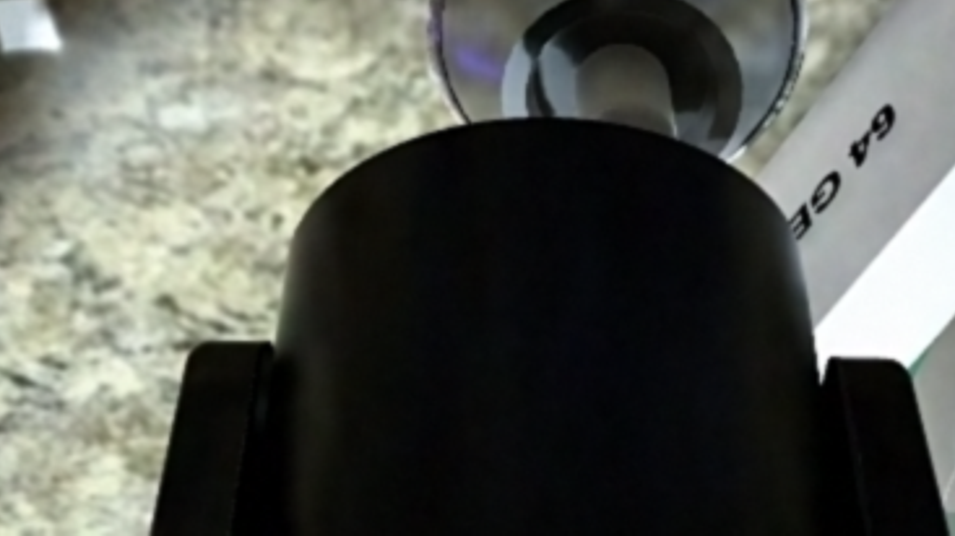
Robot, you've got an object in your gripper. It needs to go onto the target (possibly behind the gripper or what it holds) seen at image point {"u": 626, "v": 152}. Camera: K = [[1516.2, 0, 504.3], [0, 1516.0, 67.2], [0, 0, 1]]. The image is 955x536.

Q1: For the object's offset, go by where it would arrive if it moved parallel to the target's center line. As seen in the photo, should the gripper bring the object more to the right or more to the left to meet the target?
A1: It should bring it more to the right.

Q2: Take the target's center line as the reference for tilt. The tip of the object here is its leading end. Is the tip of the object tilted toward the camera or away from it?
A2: toward

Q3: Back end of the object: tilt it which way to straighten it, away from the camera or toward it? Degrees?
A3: Toward the camera, 19°
